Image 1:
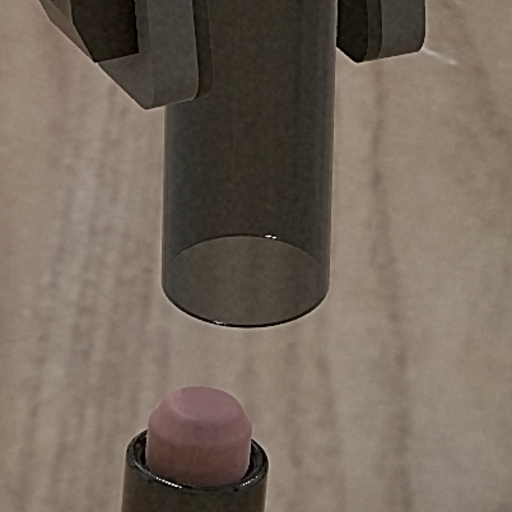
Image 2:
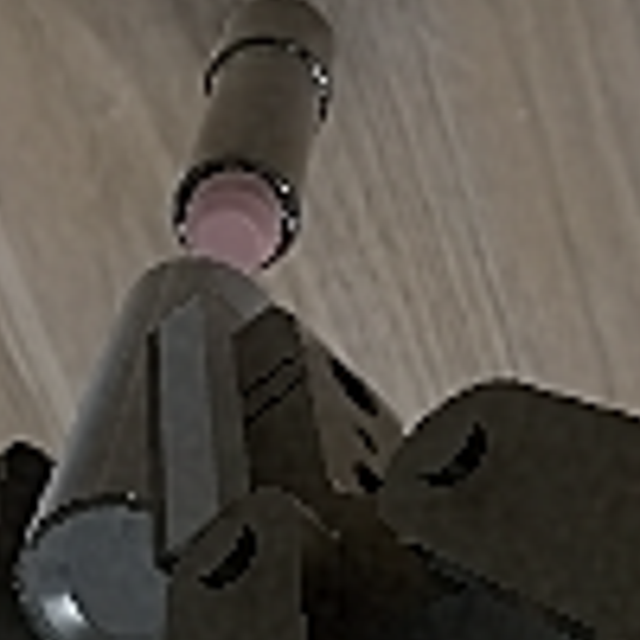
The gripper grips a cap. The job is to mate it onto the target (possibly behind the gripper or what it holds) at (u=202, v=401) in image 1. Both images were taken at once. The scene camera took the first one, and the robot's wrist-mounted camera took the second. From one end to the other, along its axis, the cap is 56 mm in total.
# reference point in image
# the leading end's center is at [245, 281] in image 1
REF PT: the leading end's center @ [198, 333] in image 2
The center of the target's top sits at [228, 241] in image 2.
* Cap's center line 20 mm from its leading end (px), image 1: [248, 128]
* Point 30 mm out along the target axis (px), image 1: [223, 159]
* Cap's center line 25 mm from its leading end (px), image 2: [171, 429]
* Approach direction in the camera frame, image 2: [-0.01, -0.31, 0.95]
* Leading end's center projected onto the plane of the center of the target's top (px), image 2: [212, 280]
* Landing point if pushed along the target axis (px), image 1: [235, 385]
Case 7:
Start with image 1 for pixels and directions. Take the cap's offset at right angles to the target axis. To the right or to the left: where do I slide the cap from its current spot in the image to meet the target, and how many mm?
To the left, 3.5 mm
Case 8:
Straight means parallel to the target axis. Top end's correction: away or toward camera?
away
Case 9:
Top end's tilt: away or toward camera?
toward
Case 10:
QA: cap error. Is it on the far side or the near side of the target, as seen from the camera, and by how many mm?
Far side, 4.5 mm
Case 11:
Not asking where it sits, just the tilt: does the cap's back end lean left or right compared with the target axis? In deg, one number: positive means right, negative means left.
-3
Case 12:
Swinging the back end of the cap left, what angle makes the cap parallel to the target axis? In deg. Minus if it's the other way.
-3
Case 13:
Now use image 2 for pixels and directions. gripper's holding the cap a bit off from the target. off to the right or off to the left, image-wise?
to the left
